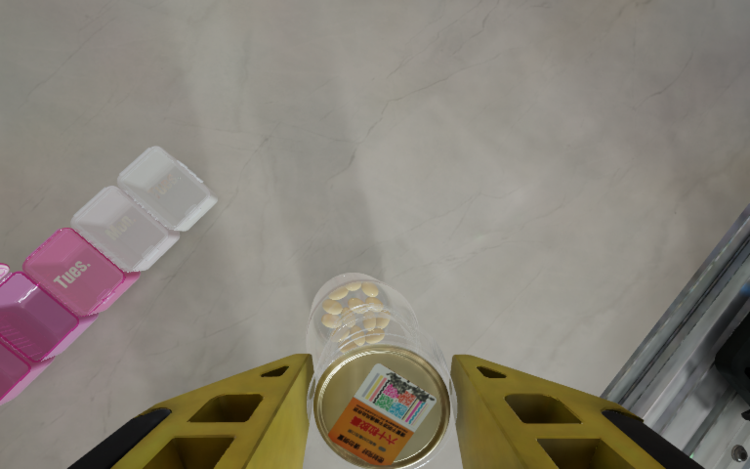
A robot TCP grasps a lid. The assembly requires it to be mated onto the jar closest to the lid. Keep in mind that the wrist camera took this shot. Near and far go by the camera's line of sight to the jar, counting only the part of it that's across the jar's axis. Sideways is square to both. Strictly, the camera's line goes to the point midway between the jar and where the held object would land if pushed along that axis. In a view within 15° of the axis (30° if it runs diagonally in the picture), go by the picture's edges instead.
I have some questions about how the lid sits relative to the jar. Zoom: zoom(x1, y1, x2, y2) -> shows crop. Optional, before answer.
zoom(230, 190, 490, 450)
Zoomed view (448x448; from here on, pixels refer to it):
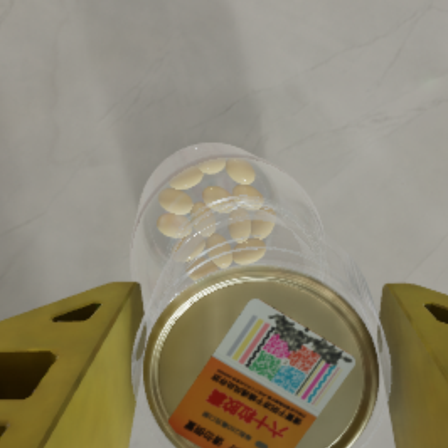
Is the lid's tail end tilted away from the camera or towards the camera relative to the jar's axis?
away
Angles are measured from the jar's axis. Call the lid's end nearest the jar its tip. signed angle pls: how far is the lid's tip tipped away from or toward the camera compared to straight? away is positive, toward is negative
-5°
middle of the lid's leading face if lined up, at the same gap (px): (263, 319)
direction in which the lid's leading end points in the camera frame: [0.04, -0.13, 0.99]
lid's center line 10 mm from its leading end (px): (260, 357)
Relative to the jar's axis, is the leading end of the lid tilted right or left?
right
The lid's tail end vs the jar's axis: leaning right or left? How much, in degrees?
15° left
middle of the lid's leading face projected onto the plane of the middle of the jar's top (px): (250, 297)
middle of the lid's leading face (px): (261, 320)
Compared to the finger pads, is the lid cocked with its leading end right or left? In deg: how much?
1° right
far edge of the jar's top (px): (289, 372)
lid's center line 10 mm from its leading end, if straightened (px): (273, 344)
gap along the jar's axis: 12.3 mm
